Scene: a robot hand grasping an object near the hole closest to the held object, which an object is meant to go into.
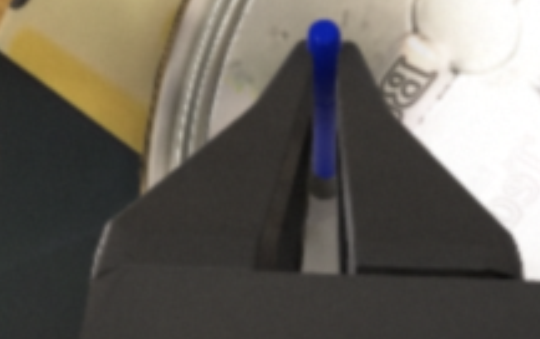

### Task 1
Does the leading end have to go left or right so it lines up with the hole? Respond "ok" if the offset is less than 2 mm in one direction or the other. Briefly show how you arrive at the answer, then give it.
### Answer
Leading end at (326, 167), hole at (324, 187)
Gap along the axis ≈ 5.4 mm
Pushed straight in, it lands at (323, 180)
Its miss has a component of 2.2 px left
Scale that way ≈ 4.31 px/mm
Offset = 2.2 / 4.31 = 0.5 mm
Answer: ok
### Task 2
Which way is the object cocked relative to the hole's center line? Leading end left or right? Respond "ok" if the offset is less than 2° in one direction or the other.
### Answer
Right
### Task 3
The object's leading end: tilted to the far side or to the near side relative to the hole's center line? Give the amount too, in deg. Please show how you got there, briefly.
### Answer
Leading end at (326, 167)
50 mm back along its center line: (324, 48)
If it were straight, that would be at (361, 16)
The difference has a component of 35.3 px to the near side
At about 4.0 px/mm, that's 35.3 / 4.0 = 8.8 mm
Its rear end leans asin(8.8 / 50) = 10° that way, so its leading end points to the far side
Answer: Far side, 10°
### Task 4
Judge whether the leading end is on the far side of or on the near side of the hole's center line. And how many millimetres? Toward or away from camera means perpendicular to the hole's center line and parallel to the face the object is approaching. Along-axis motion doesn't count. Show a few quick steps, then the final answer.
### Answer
Leading end at (326, 167), hole at (324, 187)
Gap along the axis ≈ 5.4 mm
Pushed straight in, it lands at (323, 180)
Its miss has a component of 6.7 px to the far side
Scale that way ≈ 3.58 px/mm
Offset = 6.7 / 3.58 = 1.9 mm
Answer: Far side, 1.9 mm
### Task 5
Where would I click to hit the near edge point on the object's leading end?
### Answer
(323, 179)
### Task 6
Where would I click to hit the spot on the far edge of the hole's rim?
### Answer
(326, 174)
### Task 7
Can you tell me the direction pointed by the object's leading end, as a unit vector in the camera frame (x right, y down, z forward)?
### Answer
[0.02, 0.45, 0.89]
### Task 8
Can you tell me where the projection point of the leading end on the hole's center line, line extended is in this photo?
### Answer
(327, 174)
